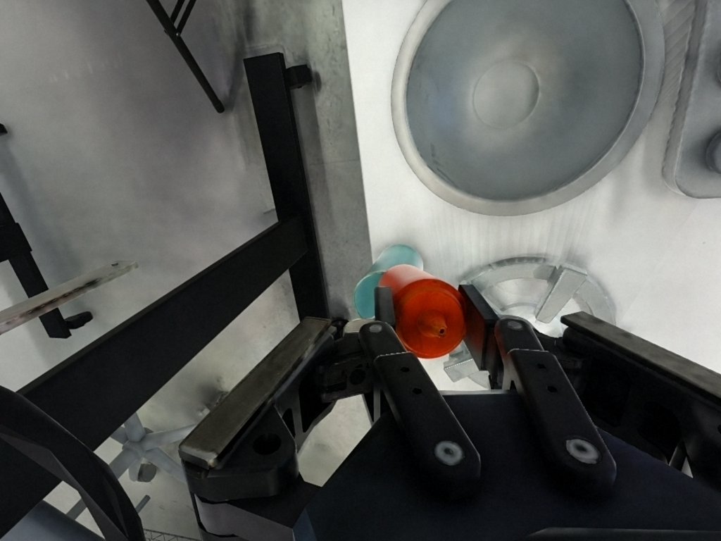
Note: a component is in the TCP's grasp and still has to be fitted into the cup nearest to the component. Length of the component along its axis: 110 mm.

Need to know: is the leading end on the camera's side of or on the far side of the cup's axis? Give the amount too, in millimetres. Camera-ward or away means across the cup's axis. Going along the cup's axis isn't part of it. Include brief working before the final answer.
Leading end at [403, 290], cup at [385, 302]
Gap along the axis ≈ 8.5 mm
Pushed straight in, it lands at [405, 284]
Its miss has a component of 24.4 px towards the camera
Scale that way ≈ 1.26 px/mm
Offset = 24.4 / 1.26 = 19.4 mm
Answer: Camera's side, 19.4 mm
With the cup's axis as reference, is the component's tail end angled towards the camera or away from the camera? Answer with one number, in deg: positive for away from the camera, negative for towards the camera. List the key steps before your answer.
Leading end at [403, 290]
50 mm back along its center line: [415, 304]
If it were straight, that would be at [389, 332]
The difference has a component of 31.2 px towards the camera
At about 1.6 px/mm, that's 31.2 / 1.6 = 19.5 mm
Its tail end leans asin(19.5 / 50) = 23° that way, so its leading end points away from the camera
Answer: -23
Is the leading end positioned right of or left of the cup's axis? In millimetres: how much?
Right, 8.6 mm
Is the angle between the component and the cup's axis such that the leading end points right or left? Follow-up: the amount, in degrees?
Left, 9°
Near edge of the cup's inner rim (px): [395, 275]
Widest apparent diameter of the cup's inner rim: 64 px
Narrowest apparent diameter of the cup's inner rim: 54 px
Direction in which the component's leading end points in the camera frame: [-0.01, -0.10, 1.00]
